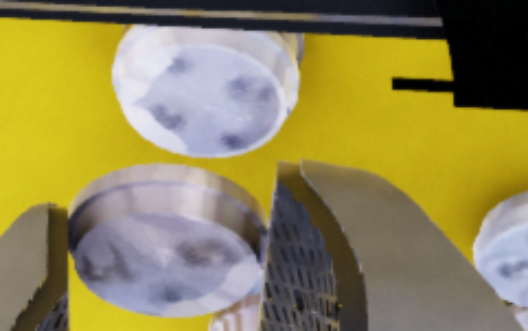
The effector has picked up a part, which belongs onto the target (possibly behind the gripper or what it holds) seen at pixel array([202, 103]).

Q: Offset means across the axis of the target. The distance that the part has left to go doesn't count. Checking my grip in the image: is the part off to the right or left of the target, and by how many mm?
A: Left, 3.1 mm
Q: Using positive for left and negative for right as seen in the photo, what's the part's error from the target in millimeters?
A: +3.1 mm
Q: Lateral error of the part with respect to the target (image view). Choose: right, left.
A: Left
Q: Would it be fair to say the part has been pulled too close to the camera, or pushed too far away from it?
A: pushed
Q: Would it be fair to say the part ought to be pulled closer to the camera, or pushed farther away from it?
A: pulled
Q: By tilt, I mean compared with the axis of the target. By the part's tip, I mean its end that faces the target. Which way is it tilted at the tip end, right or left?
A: left
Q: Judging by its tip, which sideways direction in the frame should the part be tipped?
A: Right
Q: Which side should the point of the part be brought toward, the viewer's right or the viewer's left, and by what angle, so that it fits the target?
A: The viewer's right, 3°
